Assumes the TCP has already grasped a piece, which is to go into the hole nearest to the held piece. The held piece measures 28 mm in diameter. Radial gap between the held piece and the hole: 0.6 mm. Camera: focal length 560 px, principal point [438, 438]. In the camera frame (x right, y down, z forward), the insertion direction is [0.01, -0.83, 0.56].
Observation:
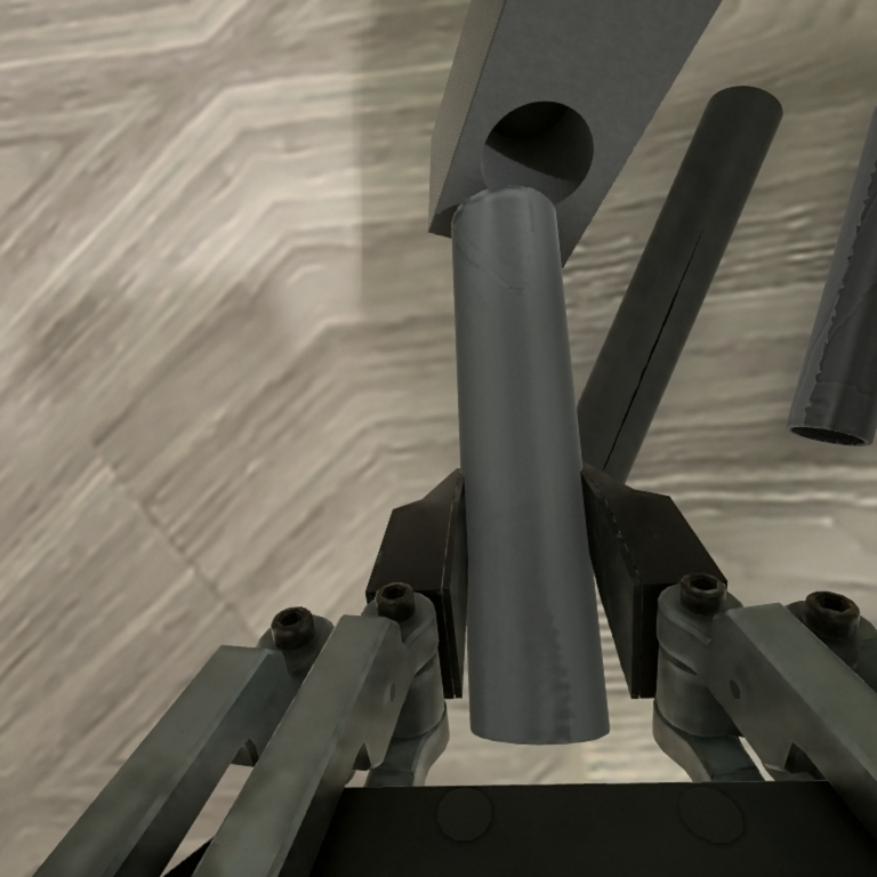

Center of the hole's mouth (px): [536, 160]
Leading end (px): [502, 222]
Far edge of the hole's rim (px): [541, 209]
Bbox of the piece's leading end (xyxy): [451, 184, 555, 253]
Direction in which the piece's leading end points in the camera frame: [-0.03, -0.95, 0.30]
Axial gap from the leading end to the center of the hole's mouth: 10.2 mm
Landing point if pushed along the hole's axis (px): [500, 199]

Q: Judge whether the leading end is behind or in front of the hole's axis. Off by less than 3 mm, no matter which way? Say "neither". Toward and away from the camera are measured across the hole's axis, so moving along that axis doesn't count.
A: Behind

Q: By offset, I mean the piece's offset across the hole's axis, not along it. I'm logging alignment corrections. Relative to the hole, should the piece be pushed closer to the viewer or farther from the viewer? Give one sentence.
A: It should be pushed closer to the viewer.

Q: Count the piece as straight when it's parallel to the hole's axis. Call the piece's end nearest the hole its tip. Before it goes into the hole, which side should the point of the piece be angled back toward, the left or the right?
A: It should be angled back toward the left.

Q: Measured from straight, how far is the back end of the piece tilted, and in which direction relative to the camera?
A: 17°, away from the camera

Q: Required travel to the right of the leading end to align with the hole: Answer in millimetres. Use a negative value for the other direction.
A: 10.7
